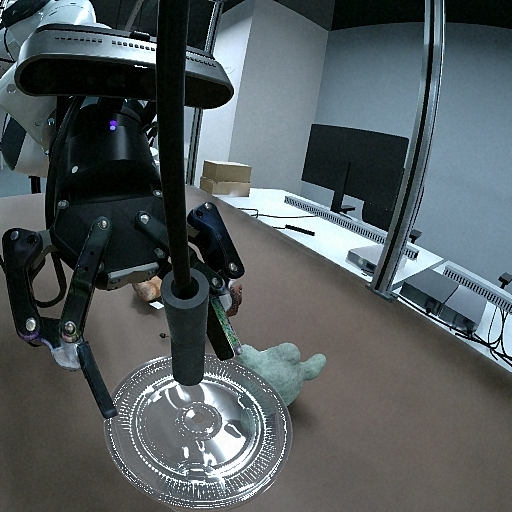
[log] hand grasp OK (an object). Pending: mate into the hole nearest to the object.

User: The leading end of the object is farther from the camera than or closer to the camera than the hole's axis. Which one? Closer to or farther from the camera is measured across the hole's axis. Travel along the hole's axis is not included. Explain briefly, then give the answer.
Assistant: Leading end at (182, 280), hole at (184, 287)
Gap along the axis ≈ 9.3 mm
Pushed straight in, it lands at (183, 294)
Its miss has a component of 7.4 px closer to the camera
Scale that way ≈ 2.31 px/mm
Offset = 7.4 / 2.31 = 3.2 mm
Answer: Closer
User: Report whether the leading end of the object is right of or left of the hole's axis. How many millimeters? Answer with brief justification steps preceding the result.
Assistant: Leading end at (182, 280), hole at (184, 287)
Gap along the axis ≈ 9.3 mm
Pushed straight in, it lands at (183, 294)
Its miss has a component of 1.4 px left
Scale that way ≈ 2.67 px/mm
Offset = 1.4 / 2.67 = 0.5 mm
Answer: 0.5 mm left
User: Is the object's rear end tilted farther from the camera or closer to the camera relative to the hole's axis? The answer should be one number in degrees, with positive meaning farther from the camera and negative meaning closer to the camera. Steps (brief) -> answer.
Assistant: If it were straight, the object would be seen about 33° from end-on
It's seen about 38° from end-on
Its rear end leans 38 - 33 = 5° farther from the camera, so its leading end points closer to the camera
Answer: 5
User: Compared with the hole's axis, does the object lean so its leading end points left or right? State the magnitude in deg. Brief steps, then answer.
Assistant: Leading end at (182, 280)
50 mm back along its center line: (170, 136)
If it were straight, that would be at (180, 143)
The difference has a component of 10.2 px left
At about 4.71 px/mm, that's 10.2 / 4.71 = 2.2 mm
Its rear end leans asin(2.2 / 50) = 3° that way, so its leading end points right
Answer: 3° right
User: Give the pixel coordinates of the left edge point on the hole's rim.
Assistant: (170, 287)
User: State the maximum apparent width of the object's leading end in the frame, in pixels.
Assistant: 17
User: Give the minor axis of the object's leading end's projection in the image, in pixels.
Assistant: 13
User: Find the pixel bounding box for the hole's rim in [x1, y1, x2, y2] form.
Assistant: [170, 274, 199, 299]
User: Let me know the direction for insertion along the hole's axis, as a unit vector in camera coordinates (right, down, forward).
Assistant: [-0.19, 0.62, 0.76]
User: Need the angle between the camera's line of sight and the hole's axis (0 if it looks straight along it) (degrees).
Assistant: 32
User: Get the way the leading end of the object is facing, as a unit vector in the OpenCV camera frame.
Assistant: [-0.13, 0.68, 0.72]
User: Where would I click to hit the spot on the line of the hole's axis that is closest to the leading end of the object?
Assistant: (183, 272)
